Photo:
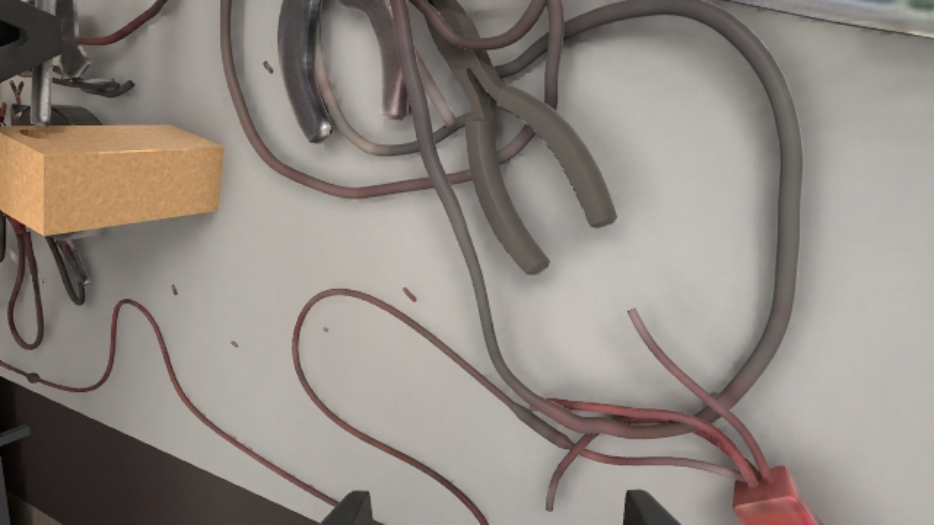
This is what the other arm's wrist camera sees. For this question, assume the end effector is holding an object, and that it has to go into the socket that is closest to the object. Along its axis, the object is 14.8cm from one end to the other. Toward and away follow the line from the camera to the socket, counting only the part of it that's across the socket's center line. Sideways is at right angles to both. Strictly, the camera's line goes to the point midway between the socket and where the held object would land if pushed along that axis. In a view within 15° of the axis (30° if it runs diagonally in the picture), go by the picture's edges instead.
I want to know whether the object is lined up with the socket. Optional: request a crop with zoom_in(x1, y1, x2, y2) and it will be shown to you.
zoom_in(0, 30, 150, 180)
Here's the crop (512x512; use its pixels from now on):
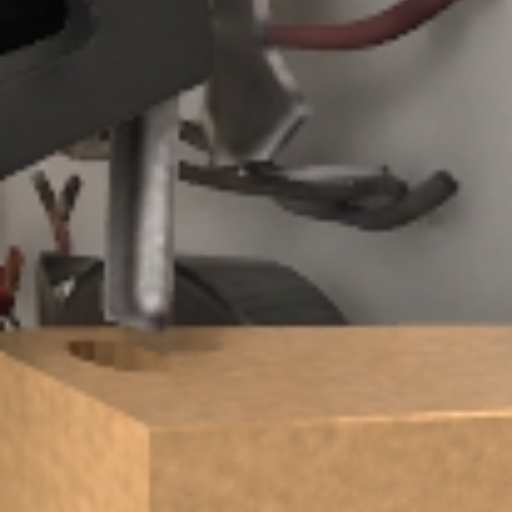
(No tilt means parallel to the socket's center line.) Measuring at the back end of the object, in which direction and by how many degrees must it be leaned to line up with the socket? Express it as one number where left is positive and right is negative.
+2.2°
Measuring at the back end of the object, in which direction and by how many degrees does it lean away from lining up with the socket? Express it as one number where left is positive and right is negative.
-2.2°
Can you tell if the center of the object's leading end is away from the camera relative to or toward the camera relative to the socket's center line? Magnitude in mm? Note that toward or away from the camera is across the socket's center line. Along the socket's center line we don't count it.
Hard to tell from this view: somewhere between 1.0 mm toward and 10.0 mm away. I'd look again from closer, or from another side.
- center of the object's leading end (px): (135, 332)
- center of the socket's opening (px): (119, 356)
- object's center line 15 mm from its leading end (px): (140, 211)
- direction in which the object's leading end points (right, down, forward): [-0.24, 0.93, 0.29]
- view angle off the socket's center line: 75.8°
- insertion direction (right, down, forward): [-0.22, 0.92, 0.33]
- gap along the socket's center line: 2.3 mm
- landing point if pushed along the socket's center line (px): (135, 351)
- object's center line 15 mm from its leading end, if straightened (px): (135, 211)
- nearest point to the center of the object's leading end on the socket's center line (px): (119, 337)
